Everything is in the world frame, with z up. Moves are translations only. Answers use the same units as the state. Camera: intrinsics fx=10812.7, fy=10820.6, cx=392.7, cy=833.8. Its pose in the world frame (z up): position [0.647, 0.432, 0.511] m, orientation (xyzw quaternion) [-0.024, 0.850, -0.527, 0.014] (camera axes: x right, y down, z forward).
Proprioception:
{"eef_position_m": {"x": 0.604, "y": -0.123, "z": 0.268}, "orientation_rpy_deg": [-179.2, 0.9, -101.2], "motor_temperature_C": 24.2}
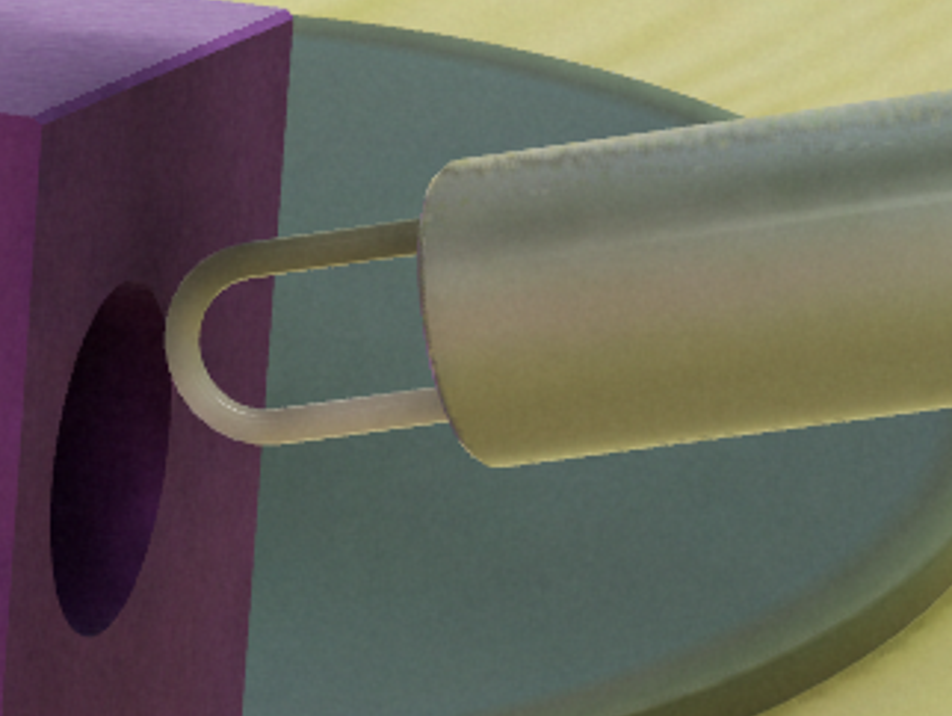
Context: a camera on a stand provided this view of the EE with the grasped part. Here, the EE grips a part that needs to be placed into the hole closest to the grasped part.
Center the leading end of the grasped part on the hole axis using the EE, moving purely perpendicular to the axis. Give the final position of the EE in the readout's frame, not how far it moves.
{"x": 0.605, "y": -0.118, "z": 0.264}
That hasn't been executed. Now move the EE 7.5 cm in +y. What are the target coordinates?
{"x": 0.604, "y": -0.048, "z": 0.268}
